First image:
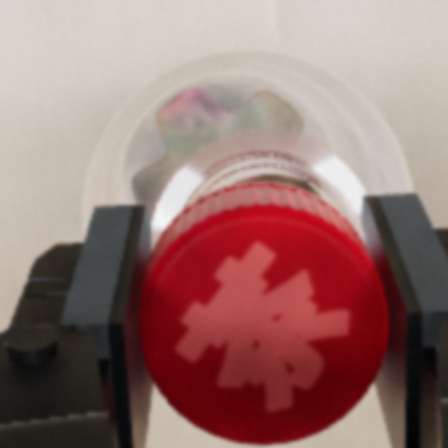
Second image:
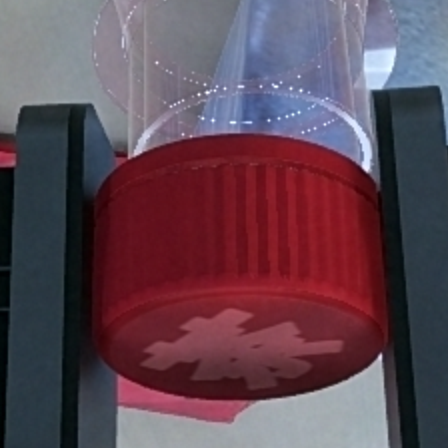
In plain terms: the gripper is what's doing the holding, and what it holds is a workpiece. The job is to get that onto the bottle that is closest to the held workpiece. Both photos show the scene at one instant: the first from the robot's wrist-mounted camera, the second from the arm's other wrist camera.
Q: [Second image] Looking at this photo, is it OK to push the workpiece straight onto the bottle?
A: Not yet. Swing the workpiece's rear end 6 degrees toward the camera, pivoting on its leading end. Shift the workpiece 1.6 mm right and 4.3 mm toward the camera. Then push it straight on.
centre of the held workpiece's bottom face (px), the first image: x=259, y=295
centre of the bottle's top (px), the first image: x=271, y=259
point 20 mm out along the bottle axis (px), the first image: x=281, y=281
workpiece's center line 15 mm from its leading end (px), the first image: x=262, y=328
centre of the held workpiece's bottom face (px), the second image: x=238, y=208
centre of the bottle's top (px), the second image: x=252, y=164
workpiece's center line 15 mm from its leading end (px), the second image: x=240, y=342
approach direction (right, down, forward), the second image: [-0.05, -0.83, 0.56]
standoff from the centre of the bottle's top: 2.3 mm
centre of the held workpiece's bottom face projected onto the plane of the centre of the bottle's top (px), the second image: x=237, y=190
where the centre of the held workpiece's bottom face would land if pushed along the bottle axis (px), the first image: x=258, y=292
